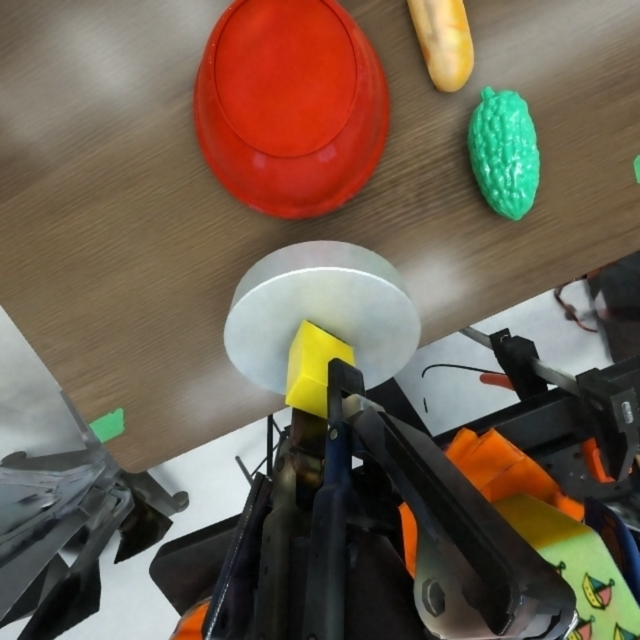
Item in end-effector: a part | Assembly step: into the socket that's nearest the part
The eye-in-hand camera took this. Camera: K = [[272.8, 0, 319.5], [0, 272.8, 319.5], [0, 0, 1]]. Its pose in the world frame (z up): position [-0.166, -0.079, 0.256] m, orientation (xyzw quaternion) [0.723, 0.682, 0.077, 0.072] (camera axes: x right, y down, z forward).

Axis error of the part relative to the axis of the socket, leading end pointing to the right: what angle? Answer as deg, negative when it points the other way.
1.0
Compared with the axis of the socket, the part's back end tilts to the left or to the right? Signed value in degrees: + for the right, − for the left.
-1.0
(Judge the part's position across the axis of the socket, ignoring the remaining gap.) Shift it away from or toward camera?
Away
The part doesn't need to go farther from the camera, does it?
Yes, it does.
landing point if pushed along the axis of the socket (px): [320, 345]
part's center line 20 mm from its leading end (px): [321, 374]
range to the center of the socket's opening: 17.8 cm
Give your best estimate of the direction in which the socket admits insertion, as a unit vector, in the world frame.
[-0.53, 0.00, -0.85]
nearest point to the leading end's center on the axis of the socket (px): [323, 352]
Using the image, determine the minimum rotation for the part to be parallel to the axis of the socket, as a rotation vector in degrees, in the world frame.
[-1, 1, 1]
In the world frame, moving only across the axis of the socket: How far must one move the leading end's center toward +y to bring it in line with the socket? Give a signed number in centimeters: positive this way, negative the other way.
0.16
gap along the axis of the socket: 0.22 cm
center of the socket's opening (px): [323, 349]
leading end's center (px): [320, 348]
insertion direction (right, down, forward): [-0.04, -0.69, 0.72]
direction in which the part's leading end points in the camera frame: [-0.02, -0.68, 0.73]
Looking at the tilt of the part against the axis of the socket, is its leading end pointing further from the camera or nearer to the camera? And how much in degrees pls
1.2 deg further
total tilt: 1.6 deg
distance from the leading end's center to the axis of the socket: 0.42 cm
